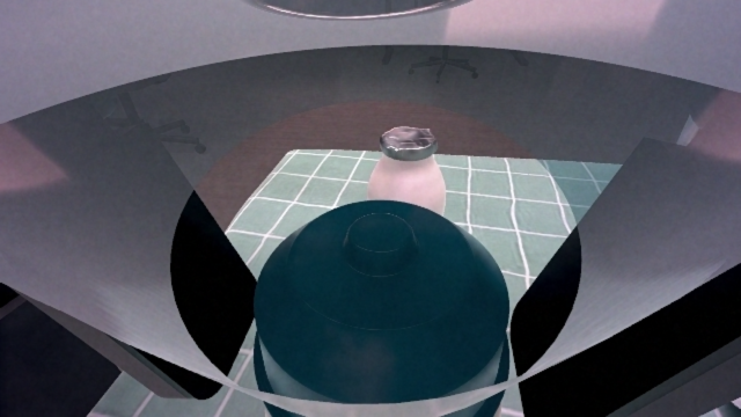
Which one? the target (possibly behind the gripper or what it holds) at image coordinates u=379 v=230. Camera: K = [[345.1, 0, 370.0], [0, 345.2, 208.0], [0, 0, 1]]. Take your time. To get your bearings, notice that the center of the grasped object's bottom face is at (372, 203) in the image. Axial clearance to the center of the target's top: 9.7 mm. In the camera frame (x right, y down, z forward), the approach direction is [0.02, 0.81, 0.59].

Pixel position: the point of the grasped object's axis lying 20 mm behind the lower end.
(366, 36)
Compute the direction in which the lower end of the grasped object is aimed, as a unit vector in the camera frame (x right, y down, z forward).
[0.03, 0.67, 0.74]
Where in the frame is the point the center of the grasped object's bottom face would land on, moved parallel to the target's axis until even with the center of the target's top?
(374, 259)
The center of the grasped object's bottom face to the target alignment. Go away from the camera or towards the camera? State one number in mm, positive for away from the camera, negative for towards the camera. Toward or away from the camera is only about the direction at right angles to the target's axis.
+6
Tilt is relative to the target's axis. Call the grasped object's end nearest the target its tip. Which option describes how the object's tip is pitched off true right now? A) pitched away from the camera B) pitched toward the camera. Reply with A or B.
A
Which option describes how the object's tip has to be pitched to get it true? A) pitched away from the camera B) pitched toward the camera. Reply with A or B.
B
